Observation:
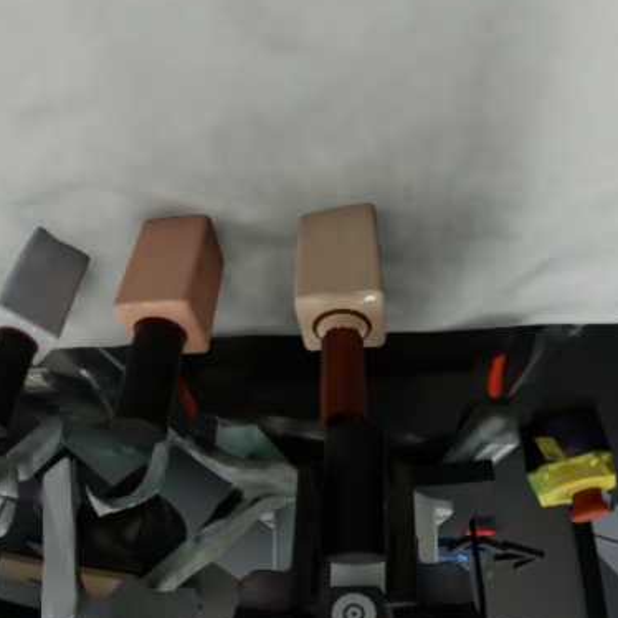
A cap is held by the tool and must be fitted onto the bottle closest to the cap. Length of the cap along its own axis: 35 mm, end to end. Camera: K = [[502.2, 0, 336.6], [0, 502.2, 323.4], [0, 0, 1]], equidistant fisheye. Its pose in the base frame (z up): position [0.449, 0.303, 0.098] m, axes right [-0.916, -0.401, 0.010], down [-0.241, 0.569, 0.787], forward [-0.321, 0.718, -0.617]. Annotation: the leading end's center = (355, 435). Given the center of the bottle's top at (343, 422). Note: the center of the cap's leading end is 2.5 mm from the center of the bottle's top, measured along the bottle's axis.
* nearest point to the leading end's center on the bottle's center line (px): (344, 430)
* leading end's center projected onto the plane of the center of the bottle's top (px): (355, 427)
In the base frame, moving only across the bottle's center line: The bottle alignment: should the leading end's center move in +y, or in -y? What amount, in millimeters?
-y, 1.5 mm
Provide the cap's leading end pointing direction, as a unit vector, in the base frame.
[-0.01, -0.02, -1.00]
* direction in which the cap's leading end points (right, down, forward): [0.01, -0.79, 0.61]
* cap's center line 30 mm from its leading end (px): (356, 541)
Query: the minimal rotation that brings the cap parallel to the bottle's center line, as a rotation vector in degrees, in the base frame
[1, -1, 0]
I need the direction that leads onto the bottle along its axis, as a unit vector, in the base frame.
[0.00, 0.00, -1.00]
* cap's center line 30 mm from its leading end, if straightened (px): (358, 541)
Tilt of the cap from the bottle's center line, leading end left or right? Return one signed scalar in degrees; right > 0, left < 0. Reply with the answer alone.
+0.9
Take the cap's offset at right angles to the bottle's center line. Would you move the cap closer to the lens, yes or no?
Yes
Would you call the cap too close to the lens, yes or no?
No
